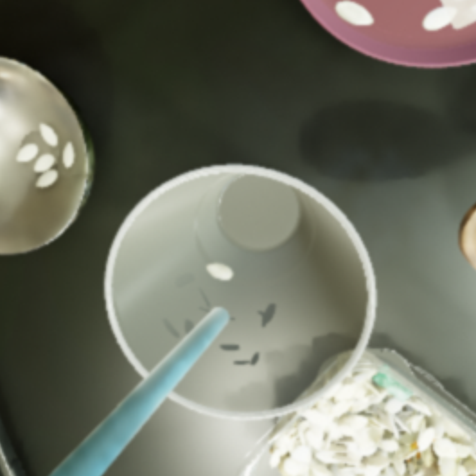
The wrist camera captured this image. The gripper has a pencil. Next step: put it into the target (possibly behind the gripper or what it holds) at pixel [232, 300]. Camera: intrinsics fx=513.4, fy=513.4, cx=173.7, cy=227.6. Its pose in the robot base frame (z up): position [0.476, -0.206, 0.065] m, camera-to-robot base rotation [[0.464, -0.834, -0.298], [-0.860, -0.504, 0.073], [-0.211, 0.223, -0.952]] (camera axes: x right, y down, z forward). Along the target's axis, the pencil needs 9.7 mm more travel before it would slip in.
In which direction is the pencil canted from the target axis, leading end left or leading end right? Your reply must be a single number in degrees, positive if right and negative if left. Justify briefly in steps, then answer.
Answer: Leading end at (220, 315)
50 mm back along its center line: (167, 374)
If it were straight, that would be at (195, 391)
The difference has a component of 32.4 px left
At about 3.94 px/mm, that's 32.4 / 3.94 = 8.2 mm
Its back end leans asin(8.2 / 50) = 9° that way, so its leading end points right
Answer: 9
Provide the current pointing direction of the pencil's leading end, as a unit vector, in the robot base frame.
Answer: [0.01, -0.17, -0.99]
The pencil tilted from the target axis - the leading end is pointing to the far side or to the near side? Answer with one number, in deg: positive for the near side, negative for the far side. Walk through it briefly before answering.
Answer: Leading end at (220, 315)
50 mm back along its center line: (167, 374)
If it were straight, that would be at (195, 391)
The difference has a component of 4.9 px to the near side
At about 3.47 px/mm, that's 4.9 / 3.47 = 1.4 mm
Its back end leans asin(1.4 / 50) = 2° that way, so its leading end points to the far side
Answer: -2
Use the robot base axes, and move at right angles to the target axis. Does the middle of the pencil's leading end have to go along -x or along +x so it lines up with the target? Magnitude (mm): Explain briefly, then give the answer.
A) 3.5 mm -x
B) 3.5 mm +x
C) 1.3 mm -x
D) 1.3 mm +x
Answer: Move right ≈ 2.4 mm, along [0.24, -0.97, 0.00]
Move to the far side ≈ -3.0 mm, along [-0.97, -0.24, 0.00]
x: 2.4 × 0.24 + -3.0 × -0.97 = 3.5 mm
Answer: B
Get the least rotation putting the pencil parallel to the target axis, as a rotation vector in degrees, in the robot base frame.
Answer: [10, 1, 0]
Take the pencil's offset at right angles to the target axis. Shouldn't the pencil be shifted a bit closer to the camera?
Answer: Yes
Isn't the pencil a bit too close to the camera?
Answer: No
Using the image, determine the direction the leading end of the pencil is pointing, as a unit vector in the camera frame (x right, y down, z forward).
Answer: [0.36, -0.15, 0.92]
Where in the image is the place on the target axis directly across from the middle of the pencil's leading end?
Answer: (229, 310)
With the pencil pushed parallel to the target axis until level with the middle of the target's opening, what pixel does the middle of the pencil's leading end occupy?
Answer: (223, 305)
